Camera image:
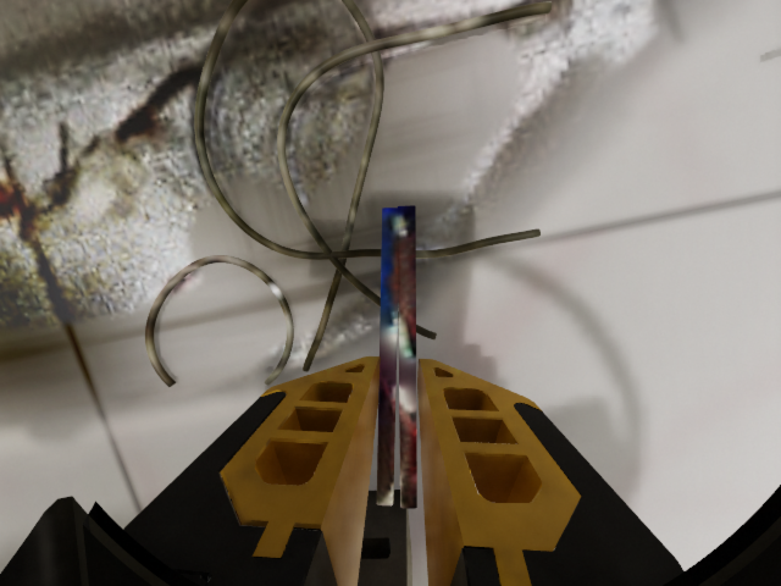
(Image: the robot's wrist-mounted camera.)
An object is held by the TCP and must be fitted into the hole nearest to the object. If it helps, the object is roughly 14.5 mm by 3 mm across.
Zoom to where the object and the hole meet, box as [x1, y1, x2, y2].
[280, 360, 500, 580]
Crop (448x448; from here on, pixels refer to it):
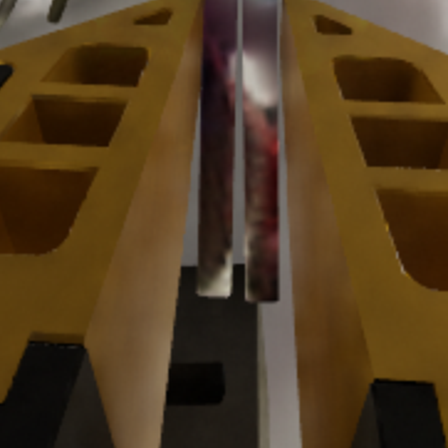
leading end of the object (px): x=238, y=295
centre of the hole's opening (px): x=173, y=383
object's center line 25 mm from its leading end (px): x=238, y=159
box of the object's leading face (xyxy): [196, 286, 279, 303]
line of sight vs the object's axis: 49 degrees
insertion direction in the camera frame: [0.08, 0.98, 0.15]
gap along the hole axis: 15.5 mm
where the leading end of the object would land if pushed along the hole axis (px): x=244, y=369
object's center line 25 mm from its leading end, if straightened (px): x=226, y=167
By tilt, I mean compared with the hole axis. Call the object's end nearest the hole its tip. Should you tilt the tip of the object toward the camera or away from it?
away
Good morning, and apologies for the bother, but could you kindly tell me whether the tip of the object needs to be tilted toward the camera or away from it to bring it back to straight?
Away
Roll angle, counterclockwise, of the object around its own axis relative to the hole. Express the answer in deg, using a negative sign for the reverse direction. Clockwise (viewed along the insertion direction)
1
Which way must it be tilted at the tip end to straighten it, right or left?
right
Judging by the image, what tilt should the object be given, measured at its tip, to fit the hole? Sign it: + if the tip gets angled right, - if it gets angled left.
5°
